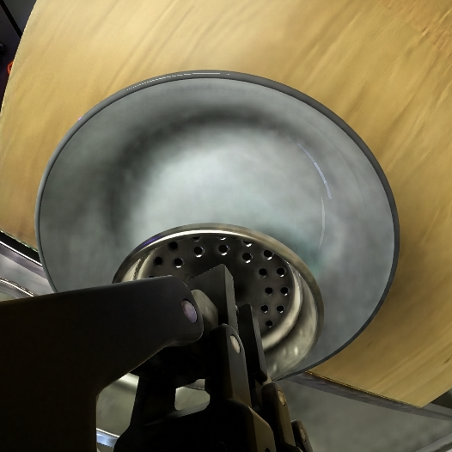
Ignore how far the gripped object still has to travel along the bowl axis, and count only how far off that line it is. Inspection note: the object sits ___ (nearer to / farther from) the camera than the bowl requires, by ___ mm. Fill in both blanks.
Nearer to, 1.6 mm
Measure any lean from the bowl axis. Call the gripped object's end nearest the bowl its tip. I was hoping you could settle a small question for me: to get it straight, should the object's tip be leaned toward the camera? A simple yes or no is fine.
Yes
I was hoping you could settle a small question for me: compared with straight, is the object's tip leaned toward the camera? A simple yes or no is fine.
No
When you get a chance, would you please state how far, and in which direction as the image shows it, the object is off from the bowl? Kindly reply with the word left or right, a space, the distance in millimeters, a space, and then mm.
right 4.4 mm
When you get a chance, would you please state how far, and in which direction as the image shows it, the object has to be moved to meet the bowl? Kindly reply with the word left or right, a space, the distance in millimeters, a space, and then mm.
left 4.4 mm
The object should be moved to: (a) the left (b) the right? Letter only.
a
